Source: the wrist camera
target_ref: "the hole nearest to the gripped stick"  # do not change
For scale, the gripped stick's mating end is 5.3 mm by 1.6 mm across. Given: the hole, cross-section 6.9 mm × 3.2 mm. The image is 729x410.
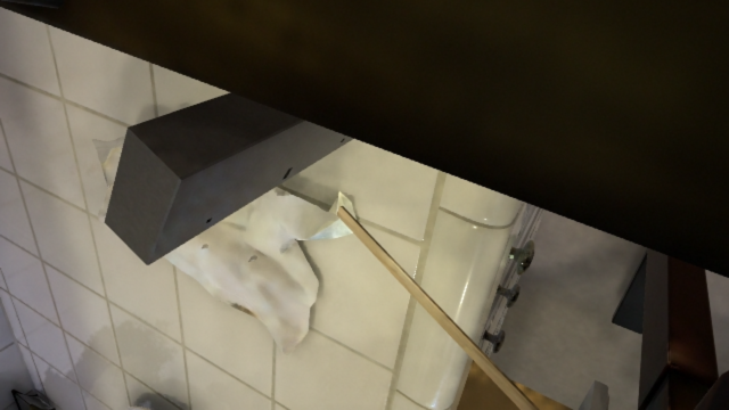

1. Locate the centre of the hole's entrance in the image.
[287, 173]
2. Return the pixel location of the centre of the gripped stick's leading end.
[339, 209]
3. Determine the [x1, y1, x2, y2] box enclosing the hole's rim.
[282, 167, 292, 179]
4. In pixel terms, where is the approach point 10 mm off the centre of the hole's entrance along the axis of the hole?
[304, 189]
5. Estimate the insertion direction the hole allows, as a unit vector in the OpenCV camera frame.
[-0.73, -0.68, 0.09]
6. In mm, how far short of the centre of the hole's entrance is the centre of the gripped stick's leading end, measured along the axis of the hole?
26.3 mm
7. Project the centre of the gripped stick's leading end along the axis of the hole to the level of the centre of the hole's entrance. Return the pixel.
[292, 165]
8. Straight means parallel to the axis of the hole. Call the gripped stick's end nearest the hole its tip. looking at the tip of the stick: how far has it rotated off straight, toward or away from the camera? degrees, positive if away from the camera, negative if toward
+18°
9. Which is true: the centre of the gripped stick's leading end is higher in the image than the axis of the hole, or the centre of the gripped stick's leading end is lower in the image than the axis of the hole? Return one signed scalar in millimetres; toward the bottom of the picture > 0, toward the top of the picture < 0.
-3.7
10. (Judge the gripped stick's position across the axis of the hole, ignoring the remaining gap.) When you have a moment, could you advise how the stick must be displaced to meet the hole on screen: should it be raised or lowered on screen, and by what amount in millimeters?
Lowered, 3.7 mm
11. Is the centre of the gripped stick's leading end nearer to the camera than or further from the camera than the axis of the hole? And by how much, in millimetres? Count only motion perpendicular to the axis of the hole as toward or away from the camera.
3.6 mm nearer
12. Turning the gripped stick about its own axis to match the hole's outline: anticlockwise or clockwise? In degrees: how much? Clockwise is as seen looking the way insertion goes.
Unclear from this view: probably between 21° clockwise and 20° anticlockwise. A closer look or another angle would help.
